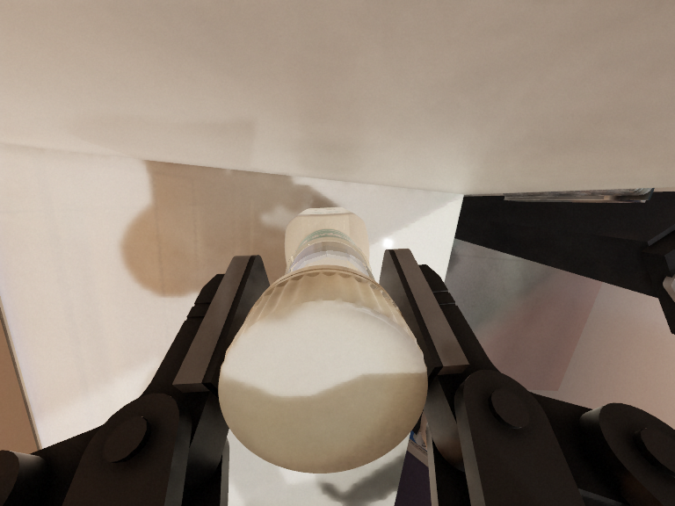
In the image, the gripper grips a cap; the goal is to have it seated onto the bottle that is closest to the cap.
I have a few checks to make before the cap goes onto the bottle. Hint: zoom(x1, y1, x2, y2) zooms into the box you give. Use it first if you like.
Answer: zoom(170, 200, 430, 460)
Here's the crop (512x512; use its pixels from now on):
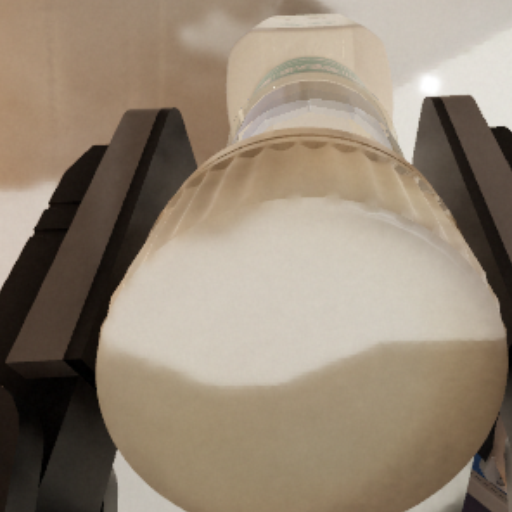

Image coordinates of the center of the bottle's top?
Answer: [315, 190]

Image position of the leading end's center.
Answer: [308, 269]

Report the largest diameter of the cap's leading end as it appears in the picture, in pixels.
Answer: 299 px

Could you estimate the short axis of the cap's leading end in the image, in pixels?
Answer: 264 px

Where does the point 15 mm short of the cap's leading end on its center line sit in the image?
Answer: [307, 355]

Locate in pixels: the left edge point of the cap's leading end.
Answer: [156, 277]

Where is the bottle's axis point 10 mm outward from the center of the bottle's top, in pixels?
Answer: [317, 213]

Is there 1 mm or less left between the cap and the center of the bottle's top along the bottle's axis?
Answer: no

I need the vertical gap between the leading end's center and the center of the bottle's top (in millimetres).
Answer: 29 mm

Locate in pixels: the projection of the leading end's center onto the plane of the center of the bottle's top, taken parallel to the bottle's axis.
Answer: [307, 182]

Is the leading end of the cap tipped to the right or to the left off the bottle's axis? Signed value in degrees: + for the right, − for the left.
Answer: 1

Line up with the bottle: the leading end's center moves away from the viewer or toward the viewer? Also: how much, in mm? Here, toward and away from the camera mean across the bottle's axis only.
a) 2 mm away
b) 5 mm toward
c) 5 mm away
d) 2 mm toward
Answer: a

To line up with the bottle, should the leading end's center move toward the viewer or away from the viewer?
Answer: away

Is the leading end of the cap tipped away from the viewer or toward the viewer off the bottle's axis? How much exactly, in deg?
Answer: away, 1°

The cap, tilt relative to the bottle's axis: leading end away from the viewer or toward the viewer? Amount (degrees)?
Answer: away, 1°

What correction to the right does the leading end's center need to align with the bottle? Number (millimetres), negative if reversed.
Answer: 2

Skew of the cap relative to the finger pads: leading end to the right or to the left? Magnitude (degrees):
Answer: 0°
